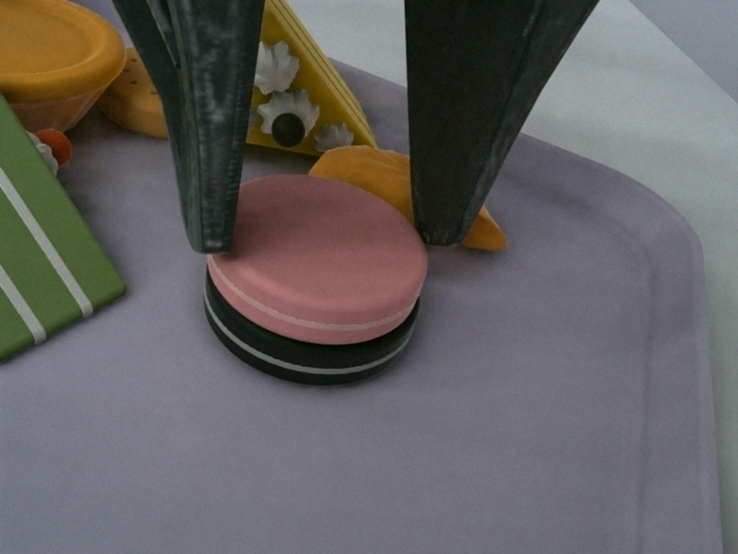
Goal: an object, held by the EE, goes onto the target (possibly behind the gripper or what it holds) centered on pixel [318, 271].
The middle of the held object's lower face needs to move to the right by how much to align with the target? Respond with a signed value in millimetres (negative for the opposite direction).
+1
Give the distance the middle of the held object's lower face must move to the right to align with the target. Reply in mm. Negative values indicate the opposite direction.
+1
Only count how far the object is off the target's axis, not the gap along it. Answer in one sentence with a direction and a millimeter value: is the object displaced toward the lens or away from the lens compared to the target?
It is displaced 3 mm toward the lens.
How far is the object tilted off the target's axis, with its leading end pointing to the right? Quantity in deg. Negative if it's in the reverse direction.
-0.9
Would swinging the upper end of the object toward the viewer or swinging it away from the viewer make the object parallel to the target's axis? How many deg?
Toward, 0.9°
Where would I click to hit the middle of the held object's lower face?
(313, 272)
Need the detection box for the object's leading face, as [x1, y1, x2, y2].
[206, 211, 414, 348]
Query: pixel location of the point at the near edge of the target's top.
(300, 346)
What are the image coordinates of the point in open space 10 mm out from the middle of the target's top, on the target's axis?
(327, 234)
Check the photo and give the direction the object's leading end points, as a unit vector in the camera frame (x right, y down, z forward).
[-0.25, 0.76, 0.60]
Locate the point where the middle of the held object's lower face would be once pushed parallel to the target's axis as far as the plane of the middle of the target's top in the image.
(312, 279)
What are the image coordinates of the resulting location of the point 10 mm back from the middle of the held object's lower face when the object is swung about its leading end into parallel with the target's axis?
(322, 234)
